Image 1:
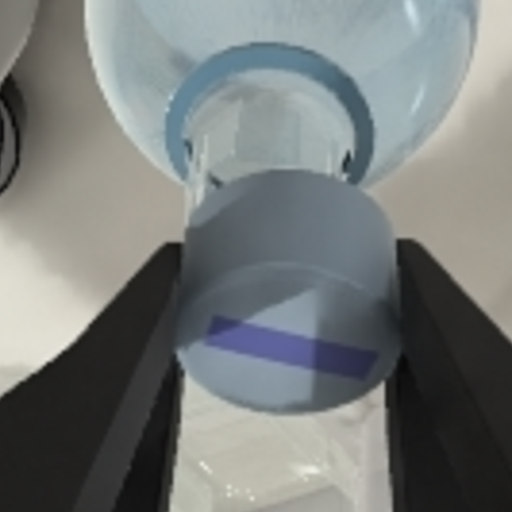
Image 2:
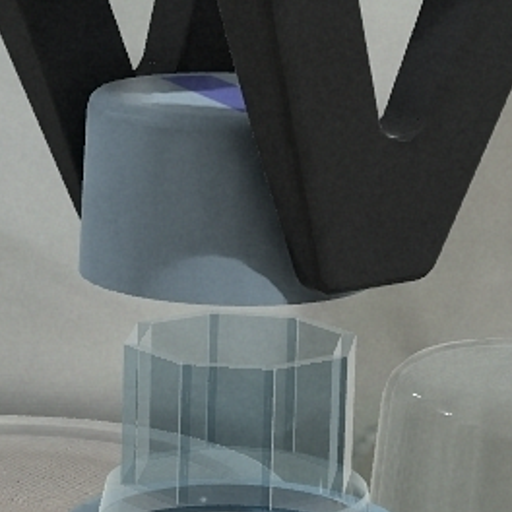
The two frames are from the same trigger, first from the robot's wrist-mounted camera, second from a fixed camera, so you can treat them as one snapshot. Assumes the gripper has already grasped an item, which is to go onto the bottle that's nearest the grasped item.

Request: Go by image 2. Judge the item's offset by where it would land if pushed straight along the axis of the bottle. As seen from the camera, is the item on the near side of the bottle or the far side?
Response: far

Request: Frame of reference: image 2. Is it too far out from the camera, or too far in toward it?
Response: Too far out from the camera, 4 mm.

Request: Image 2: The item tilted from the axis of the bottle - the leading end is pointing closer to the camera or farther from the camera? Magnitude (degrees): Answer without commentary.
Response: 1° closer
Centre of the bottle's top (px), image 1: (261, 217)
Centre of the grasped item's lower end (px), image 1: (289, 253)
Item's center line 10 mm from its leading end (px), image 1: (288, 307)
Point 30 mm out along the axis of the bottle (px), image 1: (246, 386)
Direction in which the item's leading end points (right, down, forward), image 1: [0.00, -0.49, 0.87]
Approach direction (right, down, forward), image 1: [0.02, -0.48, 0.88]
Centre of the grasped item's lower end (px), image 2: (227, 272)
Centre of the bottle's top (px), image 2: (241, 338)
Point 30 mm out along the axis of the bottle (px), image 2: (250, 27)
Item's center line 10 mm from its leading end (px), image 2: (231, 170)
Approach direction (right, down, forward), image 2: [-0.03, 0.98, 0.20]
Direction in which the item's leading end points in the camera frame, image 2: [-0.04, 0.98, 0.18]
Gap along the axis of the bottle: 5 mm
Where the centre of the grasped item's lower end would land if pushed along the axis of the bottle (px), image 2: (226, 327)
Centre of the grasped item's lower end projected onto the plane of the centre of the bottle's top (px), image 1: (291, 227)
